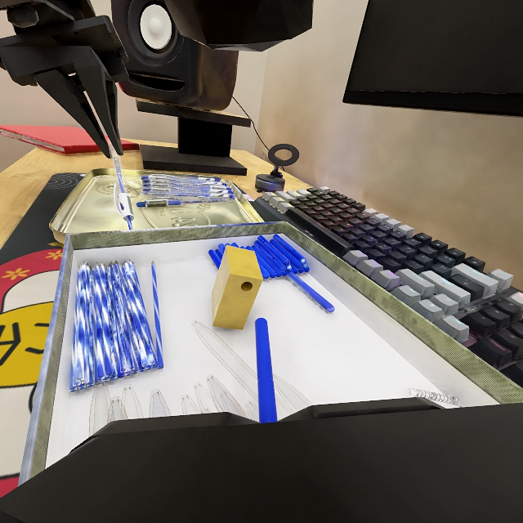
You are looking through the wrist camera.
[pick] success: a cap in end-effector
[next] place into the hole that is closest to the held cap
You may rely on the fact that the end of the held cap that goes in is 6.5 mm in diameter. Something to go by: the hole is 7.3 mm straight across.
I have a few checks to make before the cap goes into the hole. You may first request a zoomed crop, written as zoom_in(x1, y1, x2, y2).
zoom_in(210, 250, 350, 390)
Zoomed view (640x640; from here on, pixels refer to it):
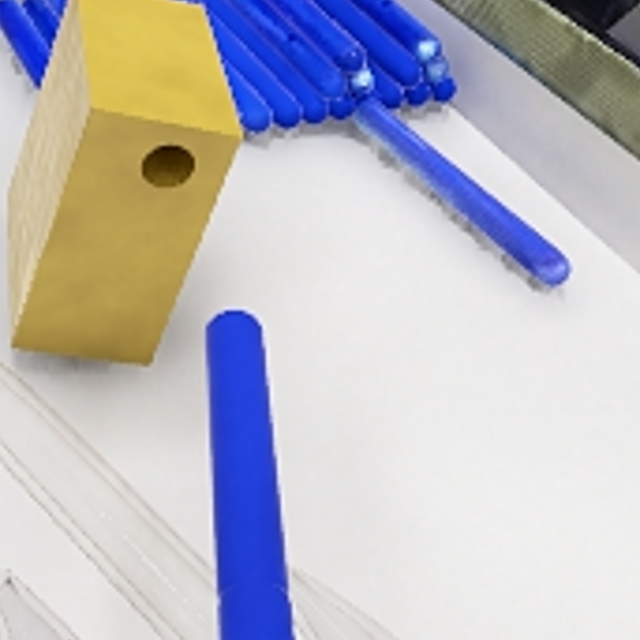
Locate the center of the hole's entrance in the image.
(168, 166)
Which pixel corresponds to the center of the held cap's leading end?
(233, 329)
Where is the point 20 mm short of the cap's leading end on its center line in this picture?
(244, 474)
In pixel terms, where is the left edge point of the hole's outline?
(141, 172)
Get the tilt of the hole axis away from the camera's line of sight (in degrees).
37
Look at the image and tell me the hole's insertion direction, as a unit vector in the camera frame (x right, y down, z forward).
[-0.17, -0.51, 0.84]
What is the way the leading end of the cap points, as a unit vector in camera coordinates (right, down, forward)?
[-0.05, -0.51, 0.86]
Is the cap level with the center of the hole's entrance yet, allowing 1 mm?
No
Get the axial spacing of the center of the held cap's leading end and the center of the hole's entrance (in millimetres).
34.6
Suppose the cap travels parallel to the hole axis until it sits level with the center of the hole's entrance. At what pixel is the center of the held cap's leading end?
(190, 151)
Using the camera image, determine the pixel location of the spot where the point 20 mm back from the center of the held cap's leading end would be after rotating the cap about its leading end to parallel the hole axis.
(267, 472)
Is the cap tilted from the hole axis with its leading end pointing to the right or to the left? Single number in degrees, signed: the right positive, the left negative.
7
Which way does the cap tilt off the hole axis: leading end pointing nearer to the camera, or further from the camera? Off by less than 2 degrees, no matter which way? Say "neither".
neither
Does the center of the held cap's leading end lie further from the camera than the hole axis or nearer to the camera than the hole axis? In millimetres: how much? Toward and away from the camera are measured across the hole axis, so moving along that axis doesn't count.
1.7 mm nearer
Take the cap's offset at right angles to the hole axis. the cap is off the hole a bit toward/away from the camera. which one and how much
toward, 1.7 mm
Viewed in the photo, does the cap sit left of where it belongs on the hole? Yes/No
No
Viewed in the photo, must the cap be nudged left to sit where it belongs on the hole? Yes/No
Yes
